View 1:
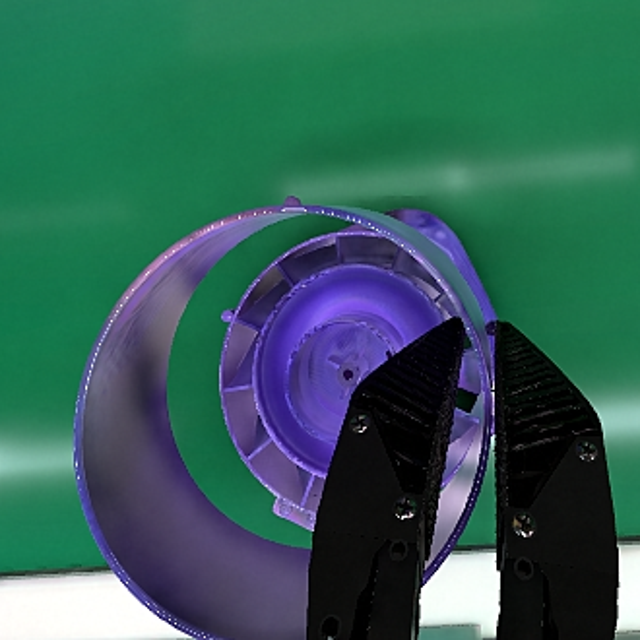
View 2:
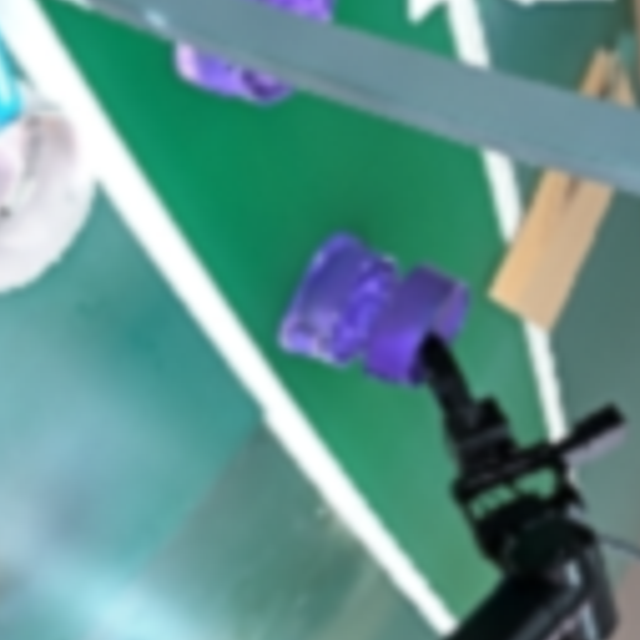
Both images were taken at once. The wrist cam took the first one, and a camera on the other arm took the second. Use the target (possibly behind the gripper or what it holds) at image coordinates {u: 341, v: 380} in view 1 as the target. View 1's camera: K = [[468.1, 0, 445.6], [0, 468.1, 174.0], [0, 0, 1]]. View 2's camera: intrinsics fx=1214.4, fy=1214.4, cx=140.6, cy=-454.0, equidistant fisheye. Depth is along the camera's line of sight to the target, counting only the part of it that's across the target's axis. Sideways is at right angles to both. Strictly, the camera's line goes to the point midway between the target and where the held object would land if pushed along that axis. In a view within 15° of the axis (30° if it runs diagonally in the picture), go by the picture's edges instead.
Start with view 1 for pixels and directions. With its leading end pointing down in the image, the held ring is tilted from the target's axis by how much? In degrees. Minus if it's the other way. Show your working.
Leading end at (326, 370)
30 mm back along its center line: (303, 392)
If it were straight, that would be at (297, 393)
The difference has a component of 0.7 px up in the image
At about 3.31 px/mm, that's 0.7 / 3.31 = 0.2 mm
Its back end leans asin(0.2 / 30) = 0° that way
Final answer: 0

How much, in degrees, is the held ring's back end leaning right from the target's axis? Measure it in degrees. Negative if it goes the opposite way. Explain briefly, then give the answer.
Leading end at (326, 370)
30 mm back along its center line: (303, 392)
If it were straight, that would be at (297, 393)
The difference has a component of 6.3 px right
At about 3.05 px/mm, that's 6.3 / 3.05 = 2.1 mm
Its back end leans asin(2.1 / 30) = 4° that way, so its leading end points left
Final answer: +4

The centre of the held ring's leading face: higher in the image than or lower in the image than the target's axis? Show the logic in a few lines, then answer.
Leading end at (326, 370), target at (341, 380)
Gap along the axis ≈ 17.1 mm
Pushed straight on, it lands at (339, 359)
Its miss has a component of 20.5 px up in the image
Scale that way ≈ 2.52 px/mm
Offset = 20.5 / 2.52 = 8.1 mm
Final answer: Higher
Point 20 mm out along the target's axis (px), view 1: (326, 394)
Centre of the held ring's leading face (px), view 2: (398, 318)
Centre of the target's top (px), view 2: (379, 318)
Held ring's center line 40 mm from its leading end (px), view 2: (432, 333)
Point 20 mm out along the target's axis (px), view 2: (396, 325)
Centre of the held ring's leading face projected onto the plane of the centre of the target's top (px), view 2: (383, 312)
